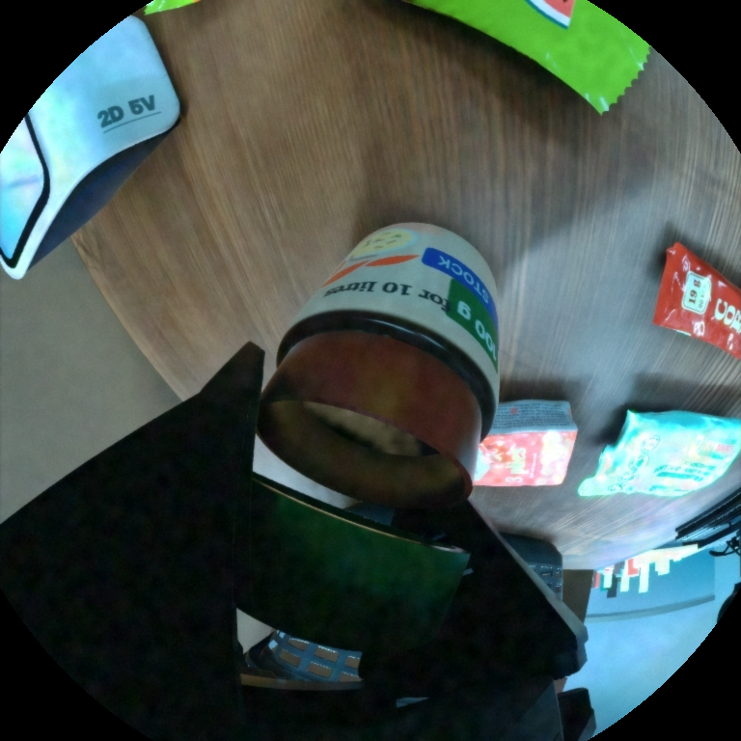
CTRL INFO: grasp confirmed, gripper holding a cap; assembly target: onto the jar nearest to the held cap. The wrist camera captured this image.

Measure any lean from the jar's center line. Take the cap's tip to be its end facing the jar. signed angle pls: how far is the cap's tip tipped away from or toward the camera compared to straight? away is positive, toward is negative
-13°
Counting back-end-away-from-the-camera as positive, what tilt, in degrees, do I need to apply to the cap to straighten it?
-13 degrees
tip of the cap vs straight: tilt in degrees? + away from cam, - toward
-13°
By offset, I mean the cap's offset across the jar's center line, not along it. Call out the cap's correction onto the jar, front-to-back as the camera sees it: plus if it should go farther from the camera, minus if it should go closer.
-2.9 mm
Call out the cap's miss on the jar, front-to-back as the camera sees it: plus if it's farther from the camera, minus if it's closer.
+2.9 mm
